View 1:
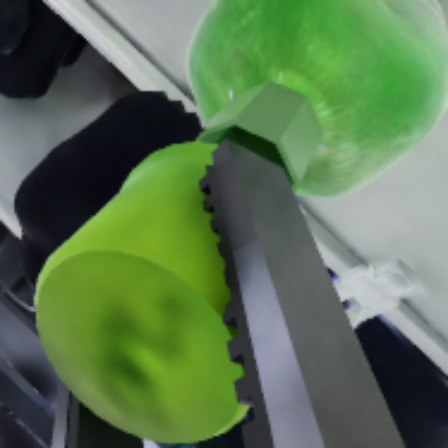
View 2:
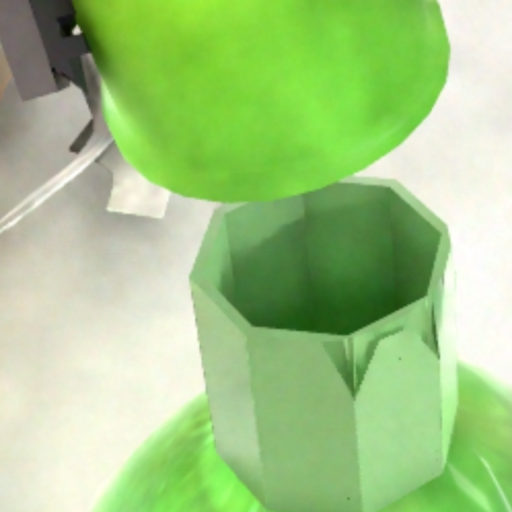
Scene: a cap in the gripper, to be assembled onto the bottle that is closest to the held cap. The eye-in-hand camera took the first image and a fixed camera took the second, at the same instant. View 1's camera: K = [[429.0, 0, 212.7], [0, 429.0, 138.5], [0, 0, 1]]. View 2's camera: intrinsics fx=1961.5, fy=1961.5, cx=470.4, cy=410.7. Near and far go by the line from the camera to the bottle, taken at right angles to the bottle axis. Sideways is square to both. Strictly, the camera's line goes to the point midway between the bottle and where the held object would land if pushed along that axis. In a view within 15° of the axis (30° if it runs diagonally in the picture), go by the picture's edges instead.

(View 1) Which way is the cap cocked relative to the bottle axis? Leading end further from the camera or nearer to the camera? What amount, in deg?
9° further

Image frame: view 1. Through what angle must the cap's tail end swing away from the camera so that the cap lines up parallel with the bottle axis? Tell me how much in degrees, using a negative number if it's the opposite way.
+9

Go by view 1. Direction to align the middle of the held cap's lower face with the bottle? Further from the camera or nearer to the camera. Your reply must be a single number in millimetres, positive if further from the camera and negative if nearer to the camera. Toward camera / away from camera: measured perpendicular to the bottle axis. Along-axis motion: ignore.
+2.9

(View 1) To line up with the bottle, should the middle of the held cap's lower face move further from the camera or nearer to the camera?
further
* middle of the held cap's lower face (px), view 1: x=204, y=228
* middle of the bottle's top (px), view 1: x=239, y=175
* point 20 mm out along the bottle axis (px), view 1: x=207, y=221
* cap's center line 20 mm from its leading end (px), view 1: x=158, y=288
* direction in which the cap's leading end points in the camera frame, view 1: [0.34, -0.29, 0.89]
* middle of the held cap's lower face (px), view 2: x=279, y=80
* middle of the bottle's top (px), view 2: x=322, y=253
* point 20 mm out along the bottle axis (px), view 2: x=309, y=113
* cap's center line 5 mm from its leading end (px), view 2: x=268, y=44
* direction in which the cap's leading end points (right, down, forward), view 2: [0.15, 0.62, 0.77]
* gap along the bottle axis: 25.1 mm
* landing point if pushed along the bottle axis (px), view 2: x=298, y=259
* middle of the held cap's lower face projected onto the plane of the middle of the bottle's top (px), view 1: x=245, y=168

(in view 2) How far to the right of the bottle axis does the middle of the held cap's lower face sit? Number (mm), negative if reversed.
-2.9

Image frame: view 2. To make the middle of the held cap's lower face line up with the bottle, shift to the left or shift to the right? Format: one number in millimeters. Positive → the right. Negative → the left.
+2.9
